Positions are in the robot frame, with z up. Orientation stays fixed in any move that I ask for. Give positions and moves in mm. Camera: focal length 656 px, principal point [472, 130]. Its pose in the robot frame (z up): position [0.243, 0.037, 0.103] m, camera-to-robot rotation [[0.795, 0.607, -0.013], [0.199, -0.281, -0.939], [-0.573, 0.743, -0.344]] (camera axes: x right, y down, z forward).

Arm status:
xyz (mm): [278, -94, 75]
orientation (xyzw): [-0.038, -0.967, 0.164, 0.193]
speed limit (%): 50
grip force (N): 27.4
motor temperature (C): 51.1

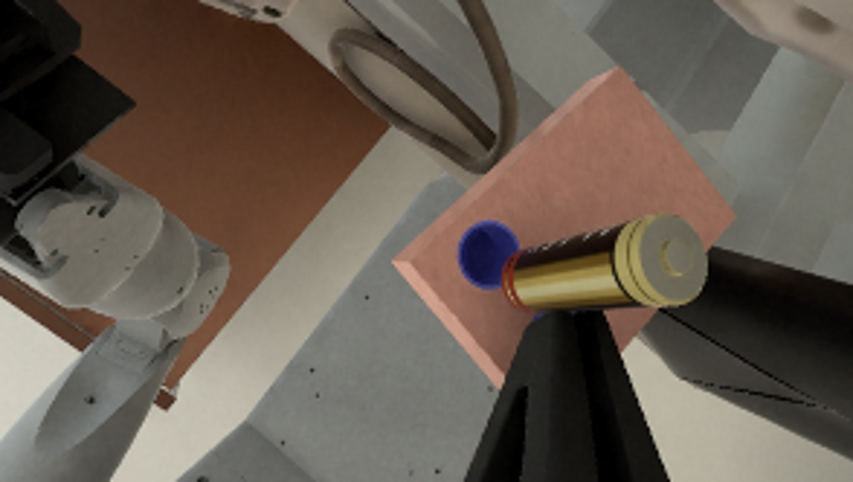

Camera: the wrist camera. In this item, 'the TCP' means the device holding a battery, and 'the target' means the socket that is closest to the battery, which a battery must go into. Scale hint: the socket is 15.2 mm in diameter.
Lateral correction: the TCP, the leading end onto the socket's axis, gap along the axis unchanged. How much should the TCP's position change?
[-4, 1, -4]
